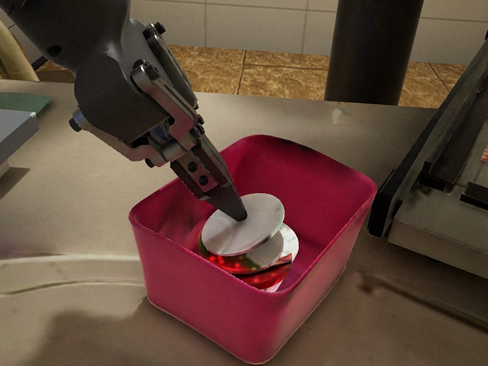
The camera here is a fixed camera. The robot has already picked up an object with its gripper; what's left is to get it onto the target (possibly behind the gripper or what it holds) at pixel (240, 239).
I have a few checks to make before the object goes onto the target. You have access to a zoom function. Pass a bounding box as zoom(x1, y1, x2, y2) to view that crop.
zoom(150, 170, 300, 320)
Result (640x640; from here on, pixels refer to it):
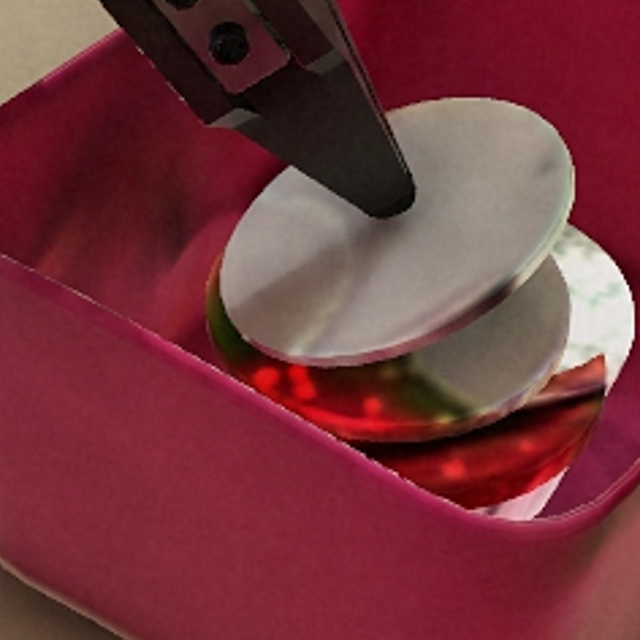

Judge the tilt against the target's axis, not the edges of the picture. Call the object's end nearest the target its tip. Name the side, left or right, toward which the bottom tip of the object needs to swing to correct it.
left

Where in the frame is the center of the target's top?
(388, 294)

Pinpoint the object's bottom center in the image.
(397, 230)

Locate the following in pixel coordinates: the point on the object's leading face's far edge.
(403, 118)

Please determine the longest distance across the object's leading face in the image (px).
376

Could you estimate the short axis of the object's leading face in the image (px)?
219

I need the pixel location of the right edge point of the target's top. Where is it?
(573, 304)

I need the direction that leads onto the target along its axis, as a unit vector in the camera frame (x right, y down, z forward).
[-0.04, 0.82, 0.57]

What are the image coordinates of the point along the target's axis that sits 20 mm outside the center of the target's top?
(394, 185)

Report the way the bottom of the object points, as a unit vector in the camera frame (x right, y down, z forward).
[0.36, 0.77, 0.52]

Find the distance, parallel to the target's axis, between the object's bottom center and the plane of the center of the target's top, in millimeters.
12 mm

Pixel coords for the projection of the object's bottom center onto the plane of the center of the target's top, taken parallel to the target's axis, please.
(394, 295)
